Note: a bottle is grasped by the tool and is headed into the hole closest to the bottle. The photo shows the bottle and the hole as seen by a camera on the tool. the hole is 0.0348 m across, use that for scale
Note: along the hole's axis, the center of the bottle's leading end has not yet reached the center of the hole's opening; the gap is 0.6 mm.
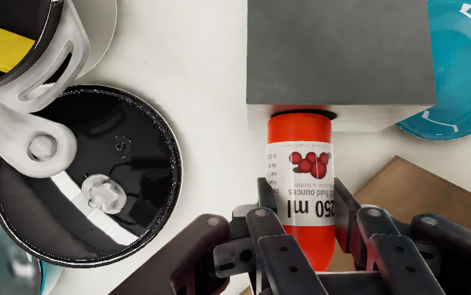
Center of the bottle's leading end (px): [298, 118]
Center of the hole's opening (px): [303, 117]
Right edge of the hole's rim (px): [337, 116]
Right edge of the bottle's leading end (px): [329, 117]
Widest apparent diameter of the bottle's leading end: 61 px
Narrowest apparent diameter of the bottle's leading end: 13 px
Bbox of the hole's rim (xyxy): [270, 109, 337, 123]
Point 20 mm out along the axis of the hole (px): [303, 155]
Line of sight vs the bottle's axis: 77 degrees
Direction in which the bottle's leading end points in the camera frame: [0.01, -0.98, 0.18]
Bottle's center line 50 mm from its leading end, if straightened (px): [299, 215]
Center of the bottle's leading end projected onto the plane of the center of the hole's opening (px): [298, 117]
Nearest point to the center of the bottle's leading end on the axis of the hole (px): [303, 118]

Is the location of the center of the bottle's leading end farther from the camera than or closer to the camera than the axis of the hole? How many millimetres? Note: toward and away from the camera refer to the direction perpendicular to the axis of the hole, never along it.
Hard to tell from this view: probably between 3 mm closer and 8 mm farther. A closer look or another angle would help.

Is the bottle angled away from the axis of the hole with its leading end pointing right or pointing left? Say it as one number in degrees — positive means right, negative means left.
0
